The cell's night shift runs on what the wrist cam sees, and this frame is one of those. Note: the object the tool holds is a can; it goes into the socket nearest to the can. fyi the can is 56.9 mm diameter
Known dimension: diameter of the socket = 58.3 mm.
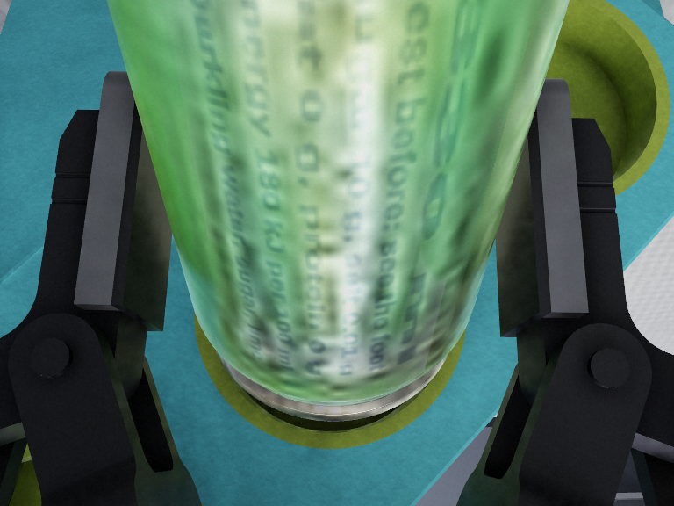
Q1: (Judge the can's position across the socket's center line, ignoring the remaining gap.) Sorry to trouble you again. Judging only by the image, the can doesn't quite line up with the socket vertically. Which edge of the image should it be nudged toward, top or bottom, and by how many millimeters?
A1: Top, 2.4 mm
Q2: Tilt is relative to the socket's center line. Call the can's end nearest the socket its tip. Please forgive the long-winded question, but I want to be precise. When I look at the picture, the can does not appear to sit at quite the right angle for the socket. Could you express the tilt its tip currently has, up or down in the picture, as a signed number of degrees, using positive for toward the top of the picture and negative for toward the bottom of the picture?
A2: -25°
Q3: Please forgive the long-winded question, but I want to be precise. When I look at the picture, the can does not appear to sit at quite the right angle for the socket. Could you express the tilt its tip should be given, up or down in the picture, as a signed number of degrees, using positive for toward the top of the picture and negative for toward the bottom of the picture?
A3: +25°
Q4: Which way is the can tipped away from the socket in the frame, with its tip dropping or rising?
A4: dropping
